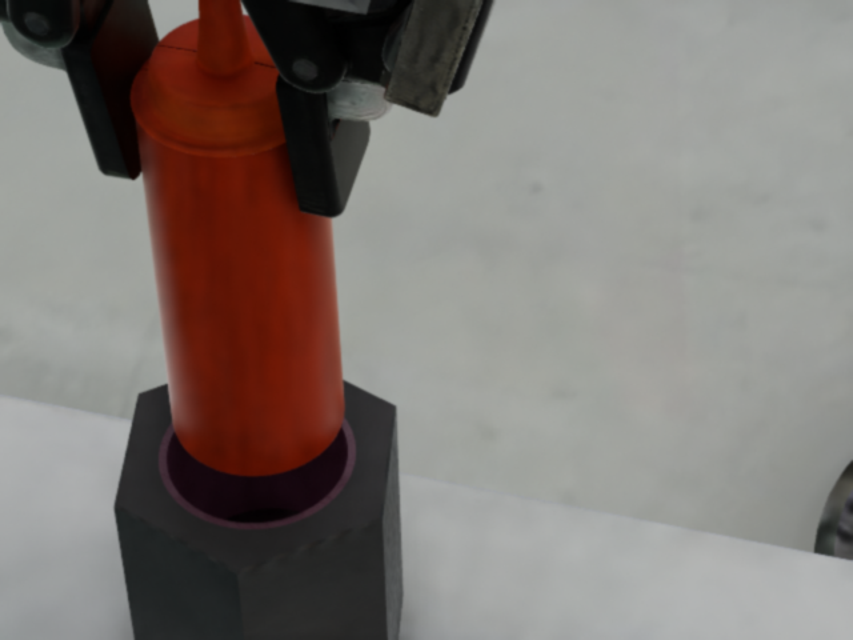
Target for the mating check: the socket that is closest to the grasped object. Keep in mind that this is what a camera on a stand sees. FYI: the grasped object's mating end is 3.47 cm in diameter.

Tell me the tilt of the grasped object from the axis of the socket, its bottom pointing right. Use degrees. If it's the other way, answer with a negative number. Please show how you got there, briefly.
Bottom at x=258, y=414
50 mm back along its center line: x=241, y=232
If it were straight, that would be at x=242, y=233
The difference has a component of 0.7 px left
At about 5.33 px/mm, that's 0.7 / 5.33 = 0.1 mm
Its top leans asin(0.1 / 50) = 0° that way
Answer: 0

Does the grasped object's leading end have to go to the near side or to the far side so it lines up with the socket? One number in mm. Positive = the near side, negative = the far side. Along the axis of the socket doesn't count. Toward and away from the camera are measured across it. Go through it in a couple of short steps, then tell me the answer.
Bottom at x=258, y=414, socket at x=257, y=453
Gap along the axis ≈ 7.3 mm
Pushed straight in, it lands at x=261, y=438
Its miss has a component of 14.6 px to the far side
Scale that way ≈ 3.65 px/mm
Offset = 14.6 / 3.65 = 4.0 mm
Answer: 4.0

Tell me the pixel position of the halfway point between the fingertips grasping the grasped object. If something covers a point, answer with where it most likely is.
x=238, y=161

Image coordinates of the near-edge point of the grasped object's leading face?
x=264, y=478

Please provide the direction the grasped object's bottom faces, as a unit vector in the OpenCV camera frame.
[0.02, 0.71, 0.71]

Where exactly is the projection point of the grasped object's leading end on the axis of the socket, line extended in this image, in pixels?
x=255, y=429

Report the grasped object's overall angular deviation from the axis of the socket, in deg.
0
